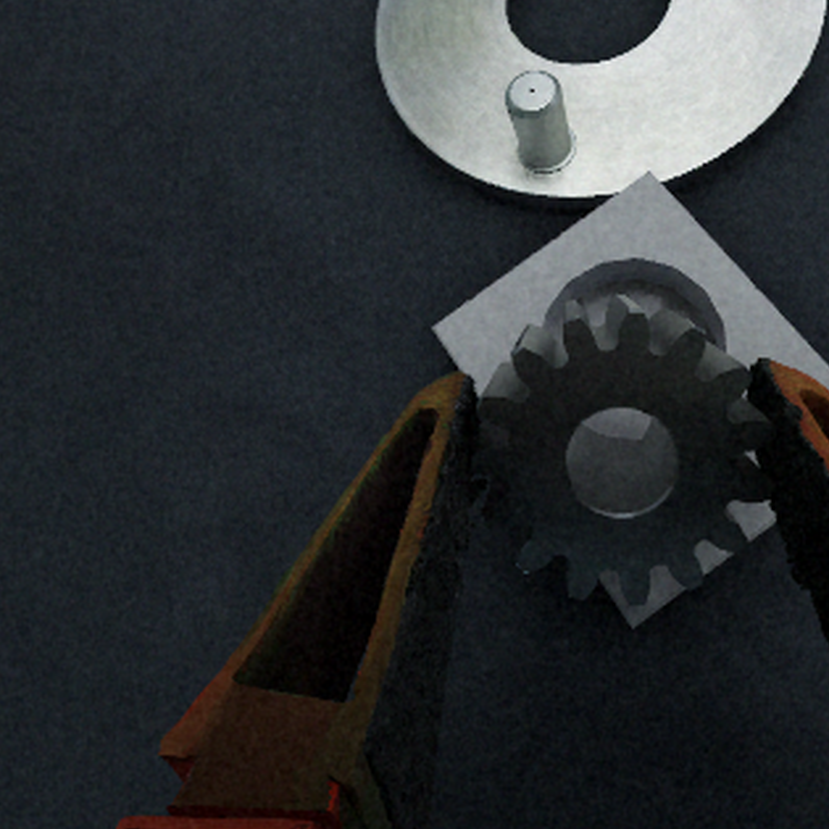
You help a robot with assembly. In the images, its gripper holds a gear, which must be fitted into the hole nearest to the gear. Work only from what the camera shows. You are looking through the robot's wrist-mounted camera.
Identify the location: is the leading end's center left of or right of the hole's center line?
left
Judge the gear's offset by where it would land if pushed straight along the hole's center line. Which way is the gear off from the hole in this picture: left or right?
left
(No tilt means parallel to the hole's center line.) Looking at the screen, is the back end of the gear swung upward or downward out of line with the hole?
downward
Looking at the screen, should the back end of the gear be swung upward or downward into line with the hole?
upward
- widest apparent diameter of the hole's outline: 188 px
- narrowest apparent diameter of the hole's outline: 180 px
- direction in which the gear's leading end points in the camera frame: [0.05, -0.11, 0.99]
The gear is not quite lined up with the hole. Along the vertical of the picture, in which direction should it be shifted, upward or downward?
Upward
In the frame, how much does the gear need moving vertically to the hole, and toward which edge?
19.4 mm, toward the top edge
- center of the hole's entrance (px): (630, 345)
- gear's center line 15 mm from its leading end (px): (614, 438)
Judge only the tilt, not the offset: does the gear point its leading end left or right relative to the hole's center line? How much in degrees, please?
6° left
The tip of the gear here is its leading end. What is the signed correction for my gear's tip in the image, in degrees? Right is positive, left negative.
6°
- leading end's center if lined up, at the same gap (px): (628, 307)
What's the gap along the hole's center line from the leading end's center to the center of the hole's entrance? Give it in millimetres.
Can't tell exactly when looking along the axis: roughly 27 to 43 mm. A look from the side would settle it.
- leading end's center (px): (608, 412)
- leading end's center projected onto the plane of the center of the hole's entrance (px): (614, 429)
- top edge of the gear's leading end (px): (606, 293)
